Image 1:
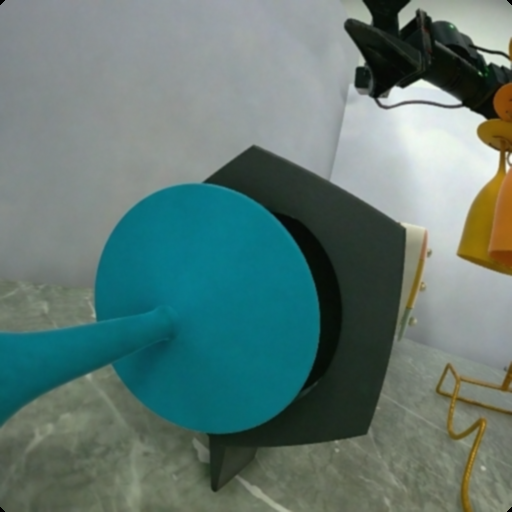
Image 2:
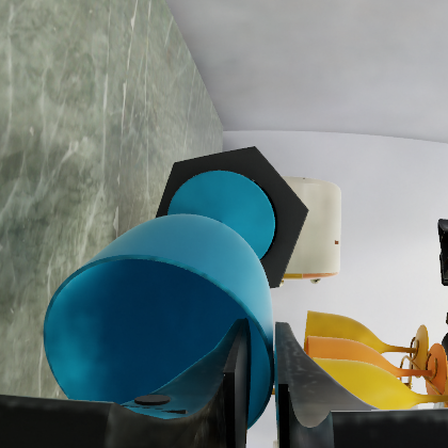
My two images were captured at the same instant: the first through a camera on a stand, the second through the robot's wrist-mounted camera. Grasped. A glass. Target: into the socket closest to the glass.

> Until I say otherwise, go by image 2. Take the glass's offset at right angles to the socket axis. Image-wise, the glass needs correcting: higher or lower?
Lower

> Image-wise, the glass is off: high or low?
High

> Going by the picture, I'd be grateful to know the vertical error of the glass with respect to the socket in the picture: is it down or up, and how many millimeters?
Up, 1 mm

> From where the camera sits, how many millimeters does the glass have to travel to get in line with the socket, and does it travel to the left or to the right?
1 mm, to the right

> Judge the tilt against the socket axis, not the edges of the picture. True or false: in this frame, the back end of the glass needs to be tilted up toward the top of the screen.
True
